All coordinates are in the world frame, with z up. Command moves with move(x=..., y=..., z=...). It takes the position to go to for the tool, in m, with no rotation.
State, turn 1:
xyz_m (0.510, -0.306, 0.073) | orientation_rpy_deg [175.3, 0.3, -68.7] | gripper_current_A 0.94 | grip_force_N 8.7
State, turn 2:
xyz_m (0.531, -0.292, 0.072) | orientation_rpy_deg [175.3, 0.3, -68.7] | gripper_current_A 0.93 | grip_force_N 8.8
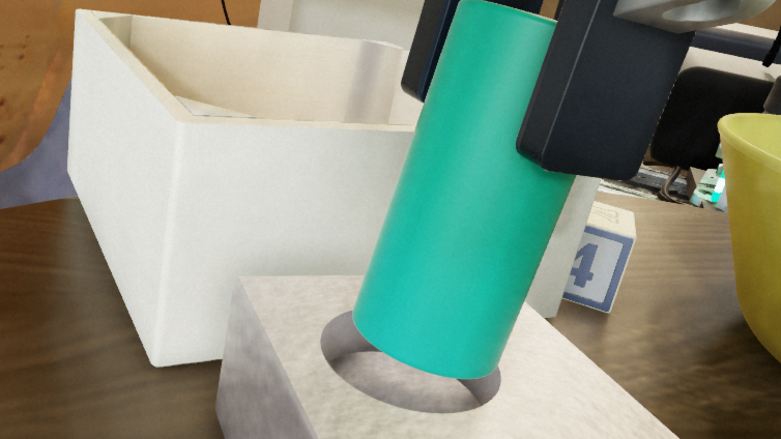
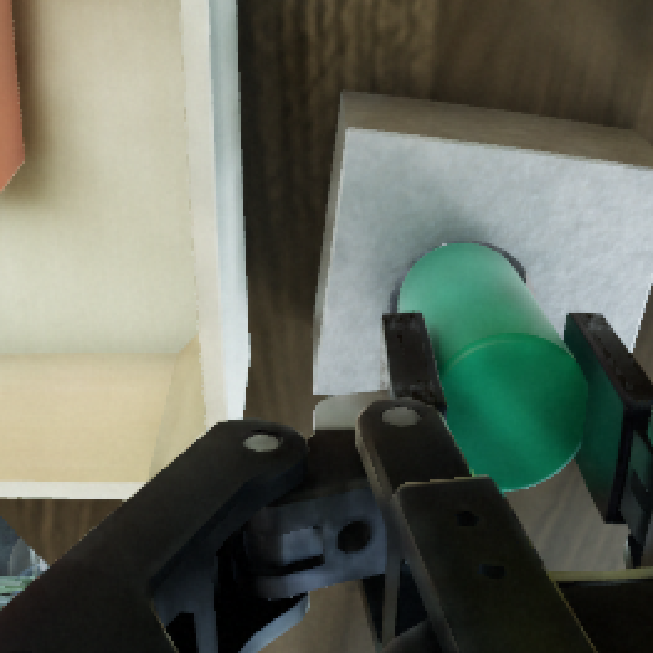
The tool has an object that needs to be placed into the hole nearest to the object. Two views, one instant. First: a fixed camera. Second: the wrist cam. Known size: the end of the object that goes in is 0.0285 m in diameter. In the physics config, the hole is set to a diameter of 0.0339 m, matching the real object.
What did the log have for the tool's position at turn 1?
(0.510, -0.306, 0.073)

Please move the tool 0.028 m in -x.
move(x=0.503, y=-0.292, z=0.072)

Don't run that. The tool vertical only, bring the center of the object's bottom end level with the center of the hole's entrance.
move(x=0.531, y=-0.292, z=0.070)
